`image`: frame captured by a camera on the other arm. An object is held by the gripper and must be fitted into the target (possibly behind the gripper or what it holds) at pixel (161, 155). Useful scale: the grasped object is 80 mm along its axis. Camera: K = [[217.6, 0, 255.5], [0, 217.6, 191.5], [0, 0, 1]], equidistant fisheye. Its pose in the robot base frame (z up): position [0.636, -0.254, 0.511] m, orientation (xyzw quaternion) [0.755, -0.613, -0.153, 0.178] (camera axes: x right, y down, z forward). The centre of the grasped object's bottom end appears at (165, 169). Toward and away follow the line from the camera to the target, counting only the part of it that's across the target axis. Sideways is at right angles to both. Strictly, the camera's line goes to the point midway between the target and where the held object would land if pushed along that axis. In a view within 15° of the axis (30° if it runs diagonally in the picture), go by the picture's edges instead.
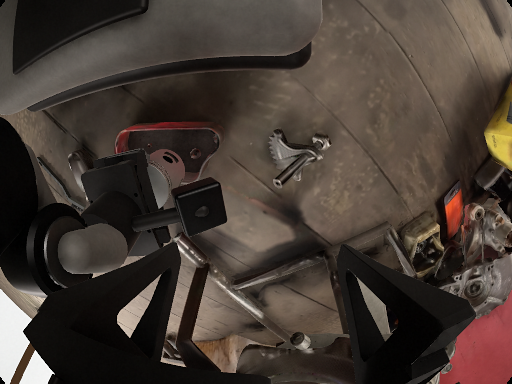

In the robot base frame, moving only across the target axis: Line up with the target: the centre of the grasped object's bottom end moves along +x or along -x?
+x
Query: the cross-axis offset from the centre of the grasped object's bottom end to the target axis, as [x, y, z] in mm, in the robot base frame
[21.6, 9.7, 0.0]
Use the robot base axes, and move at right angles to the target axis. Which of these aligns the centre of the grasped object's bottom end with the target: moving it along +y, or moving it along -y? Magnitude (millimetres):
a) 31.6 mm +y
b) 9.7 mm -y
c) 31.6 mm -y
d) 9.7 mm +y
d
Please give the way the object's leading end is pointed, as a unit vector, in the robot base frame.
[-0.06, 0.01, -1.00]
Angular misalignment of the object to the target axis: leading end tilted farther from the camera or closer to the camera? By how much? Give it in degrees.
3° farther
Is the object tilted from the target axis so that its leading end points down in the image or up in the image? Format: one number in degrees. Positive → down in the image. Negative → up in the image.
+2
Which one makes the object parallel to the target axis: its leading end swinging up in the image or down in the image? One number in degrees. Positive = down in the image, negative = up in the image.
-2
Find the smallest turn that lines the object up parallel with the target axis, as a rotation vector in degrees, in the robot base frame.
[-1, -3, 0]
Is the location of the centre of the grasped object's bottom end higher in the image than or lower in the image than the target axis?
Lower
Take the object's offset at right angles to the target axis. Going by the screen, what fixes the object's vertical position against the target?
Bring it higher
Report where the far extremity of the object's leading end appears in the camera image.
(152, 181)
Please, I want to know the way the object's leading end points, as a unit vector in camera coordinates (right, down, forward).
[-0.01, -0.40, 0.91]
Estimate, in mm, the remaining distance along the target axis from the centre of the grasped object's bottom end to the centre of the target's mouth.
Unclear from this far: about 0 to 7 mm. A closer look would settle it.
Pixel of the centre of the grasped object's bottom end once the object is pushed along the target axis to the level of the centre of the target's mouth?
(166, 168)
